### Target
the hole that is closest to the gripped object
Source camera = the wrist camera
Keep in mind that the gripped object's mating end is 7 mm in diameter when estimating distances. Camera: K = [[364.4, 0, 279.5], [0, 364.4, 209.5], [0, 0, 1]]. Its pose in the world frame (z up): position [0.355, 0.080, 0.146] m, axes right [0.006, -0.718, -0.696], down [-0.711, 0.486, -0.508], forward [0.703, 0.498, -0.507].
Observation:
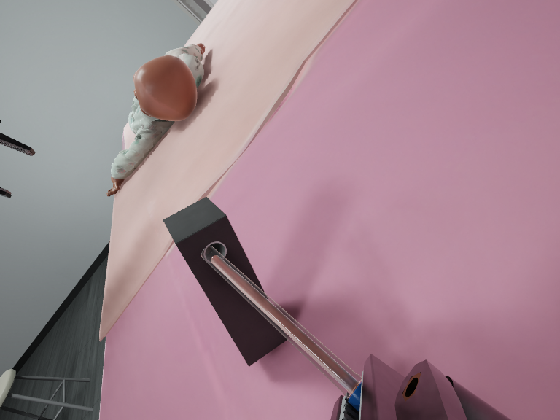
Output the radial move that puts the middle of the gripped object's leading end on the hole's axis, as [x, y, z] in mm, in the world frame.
[0.3, -0.4, -6.8]
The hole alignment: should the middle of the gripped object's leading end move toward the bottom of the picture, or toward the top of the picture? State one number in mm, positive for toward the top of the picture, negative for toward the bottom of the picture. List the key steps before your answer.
Leading end at (206, 251), hole at (215, 252)
Gap along the axis ≈ 5.3 mm
Pushed straight in, it lands at (203, 246)
Its miss has a component of 7.7 px toward the top of the picture
Scale that way ≈ 1.96 px/mm
Offset = 7.7 / 1.96 = 3.9 mm
Answer: -3.9
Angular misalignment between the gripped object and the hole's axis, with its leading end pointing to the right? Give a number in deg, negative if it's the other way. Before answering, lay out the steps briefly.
Leading end at (206, 251)
50 mm back along its center line: (286, 325)
If it were straight, that would be at (244, 305)
The difference has a component of 51.7 px to the right
At about 2.62 px/mm, that's 51.7 / 2.62 = 19.7 mm
Its back end leans asin(19.7 / 50) = 23° that way, so its leading end points to the left
Answer: -23
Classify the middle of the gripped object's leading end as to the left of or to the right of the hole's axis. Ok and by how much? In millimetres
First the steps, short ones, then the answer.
Leading end at (206, 251), hole at (215, 252)
Gap along the axis ≈ 5.3 mm
Pushed straight in, it lands at (203, 246)
Its miss has a component of 11.8 px to the left
Scale that way ≈ 2.12 px/mm
Offset = 11.8 / 2.12 = 5.6 mm
Answer: left, 5.6 mm
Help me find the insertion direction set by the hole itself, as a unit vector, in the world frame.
[0.79, 0.61, 0.00]
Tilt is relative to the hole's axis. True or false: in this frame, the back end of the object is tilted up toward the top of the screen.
False
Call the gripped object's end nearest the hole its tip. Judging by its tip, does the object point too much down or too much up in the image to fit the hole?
up
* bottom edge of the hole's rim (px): (215, 262)
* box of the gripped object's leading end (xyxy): [200, 244, 212, 257]
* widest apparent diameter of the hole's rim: 21 px
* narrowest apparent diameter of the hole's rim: 18 px
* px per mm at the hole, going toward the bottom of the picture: 1.9
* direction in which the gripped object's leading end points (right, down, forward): [-0.72, -0.53, 0.45]
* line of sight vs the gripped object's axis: 58°
